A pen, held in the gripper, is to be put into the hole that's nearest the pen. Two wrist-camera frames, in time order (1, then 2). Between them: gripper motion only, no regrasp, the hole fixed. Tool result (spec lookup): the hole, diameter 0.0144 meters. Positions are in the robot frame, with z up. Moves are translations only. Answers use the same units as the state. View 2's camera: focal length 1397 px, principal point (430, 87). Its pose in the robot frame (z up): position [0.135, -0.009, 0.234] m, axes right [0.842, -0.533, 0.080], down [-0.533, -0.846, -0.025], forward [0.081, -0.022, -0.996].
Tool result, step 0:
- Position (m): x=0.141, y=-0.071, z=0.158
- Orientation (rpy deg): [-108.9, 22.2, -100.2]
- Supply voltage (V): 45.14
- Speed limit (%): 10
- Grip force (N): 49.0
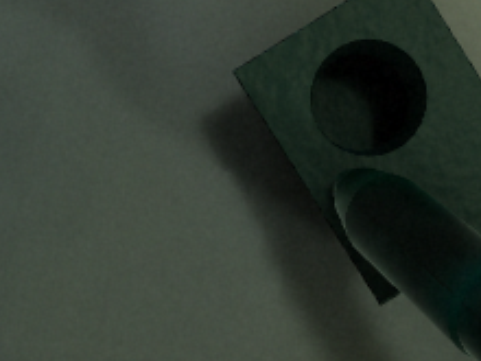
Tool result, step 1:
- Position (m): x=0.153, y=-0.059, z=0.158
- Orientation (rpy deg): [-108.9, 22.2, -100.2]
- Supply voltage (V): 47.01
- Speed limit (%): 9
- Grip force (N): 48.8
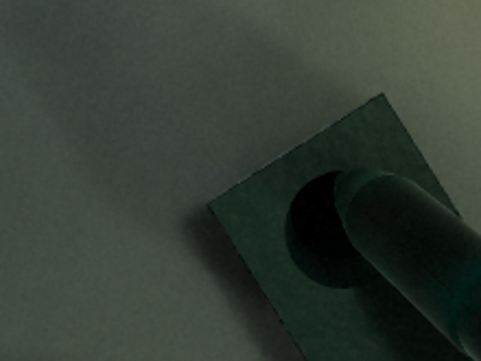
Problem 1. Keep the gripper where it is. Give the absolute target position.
x=0.153, y=-0.059, z=0.158
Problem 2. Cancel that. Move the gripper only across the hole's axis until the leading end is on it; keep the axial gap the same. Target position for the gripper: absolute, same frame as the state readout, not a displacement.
x=0.150, y=-0.064, z=0.158
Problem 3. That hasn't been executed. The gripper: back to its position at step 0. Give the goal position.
x=0.141, y=-0.071, z=0.158
